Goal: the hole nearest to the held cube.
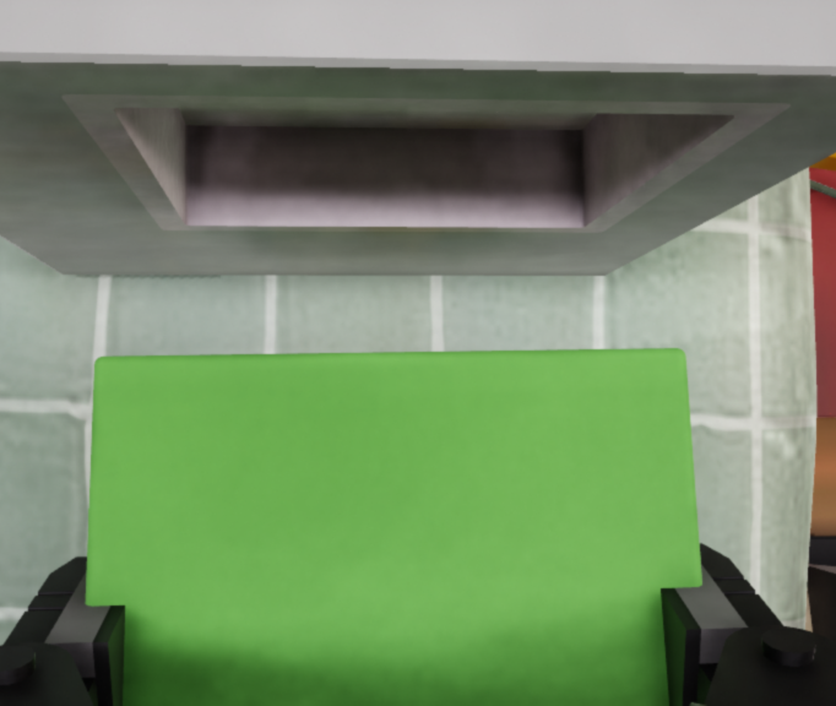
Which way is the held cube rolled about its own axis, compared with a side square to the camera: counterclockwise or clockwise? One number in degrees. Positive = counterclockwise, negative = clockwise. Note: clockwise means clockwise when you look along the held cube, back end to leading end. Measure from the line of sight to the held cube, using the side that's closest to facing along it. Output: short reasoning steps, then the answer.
Across its leading end, its midline runs from (148, 400) to (619, 395)
Square to the camera, that would run from (149, 401) to (620, 394)
So it's rolled about 2° clockwise
Final answer: -2
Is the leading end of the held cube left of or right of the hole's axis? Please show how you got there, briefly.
Leading end at (385, 397), hole at (405, 181)
Gap along the axis ≈ 31.1 mm
Pushed straight in, it lands at (383, 190)
Its miss has a component of 21.9 px left
Scale that way ≈ 6.78 px/mm
Offset = 21.9 / 6.78 = 3.2 mm
Final answer: left
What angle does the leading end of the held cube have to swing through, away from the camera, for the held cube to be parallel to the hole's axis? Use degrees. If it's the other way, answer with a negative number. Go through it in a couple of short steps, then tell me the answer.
If it were straight, the held cube would be seen about 88° from end-on
It's seen about 80° from end-on
Its back end leans 88 - 80 = 8° towards the camera, so its leading end points away from the camera
Final answer: -8
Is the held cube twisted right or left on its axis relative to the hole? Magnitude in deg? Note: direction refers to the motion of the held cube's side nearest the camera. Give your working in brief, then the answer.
Across its leading end, its midline runs from (148, 400) to (619, 395)
Matched to the hole, that would run from (146, 398) to (616, 396)
So it's rolled about 2° left
Final answer: left, 2°
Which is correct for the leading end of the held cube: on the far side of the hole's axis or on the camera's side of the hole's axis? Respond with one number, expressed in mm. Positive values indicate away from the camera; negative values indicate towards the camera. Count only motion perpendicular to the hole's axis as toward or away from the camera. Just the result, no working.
5.9
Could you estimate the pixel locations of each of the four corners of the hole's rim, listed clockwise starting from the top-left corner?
(111, 106), (737, 115), (586, 227), (185, 225)
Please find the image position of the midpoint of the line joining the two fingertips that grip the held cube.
(392, 585)
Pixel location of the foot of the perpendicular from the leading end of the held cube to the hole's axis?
(407, 396)
